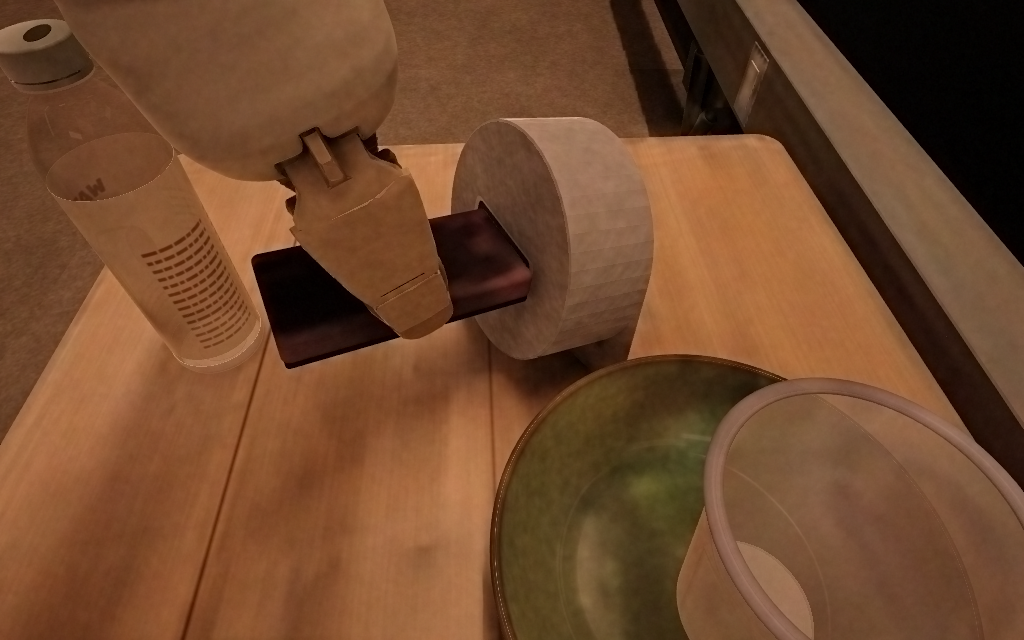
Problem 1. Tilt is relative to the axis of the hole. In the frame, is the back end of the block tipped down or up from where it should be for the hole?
down

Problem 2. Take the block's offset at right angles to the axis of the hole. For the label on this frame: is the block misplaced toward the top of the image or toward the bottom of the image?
Bottom

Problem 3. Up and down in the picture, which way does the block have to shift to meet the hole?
Up

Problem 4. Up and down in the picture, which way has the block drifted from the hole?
Down

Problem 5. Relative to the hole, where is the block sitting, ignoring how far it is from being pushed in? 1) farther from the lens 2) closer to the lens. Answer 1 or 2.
2

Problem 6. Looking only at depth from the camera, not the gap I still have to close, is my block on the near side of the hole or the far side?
It's on the near side.

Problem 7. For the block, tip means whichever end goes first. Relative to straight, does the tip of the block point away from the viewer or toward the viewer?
toward

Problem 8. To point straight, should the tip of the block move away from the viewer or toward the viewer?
away

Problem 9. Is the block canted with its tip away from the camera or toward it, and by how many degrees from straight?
Tip toward the camera, 4.1°
